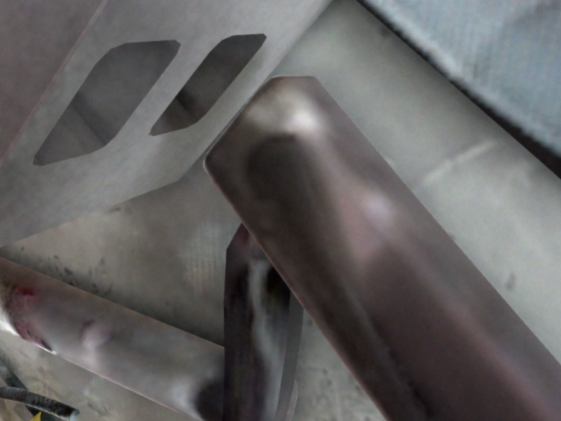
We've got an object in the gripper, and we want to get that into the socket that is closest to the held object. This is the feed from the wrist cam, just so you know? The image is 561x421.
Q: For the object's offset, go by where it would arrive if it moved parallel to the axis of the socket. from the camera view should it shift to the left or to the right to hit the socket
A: to the left
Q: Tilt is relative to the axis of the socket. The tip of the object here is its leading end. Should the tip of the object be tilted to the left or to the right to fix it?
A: The tip should be tilted to the left.
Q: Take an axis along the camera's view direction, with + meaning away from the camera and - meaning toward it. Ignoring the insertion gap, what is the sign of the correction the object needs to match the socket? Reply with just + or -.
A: -
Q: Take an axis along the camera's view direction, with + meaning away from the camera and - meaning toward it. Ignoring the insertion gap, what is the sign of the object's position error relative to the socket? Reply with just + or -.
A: +
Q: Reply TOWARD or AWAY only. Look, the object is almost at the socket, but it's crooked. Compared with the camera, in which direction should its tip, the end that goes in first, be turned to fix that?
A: TOWARD
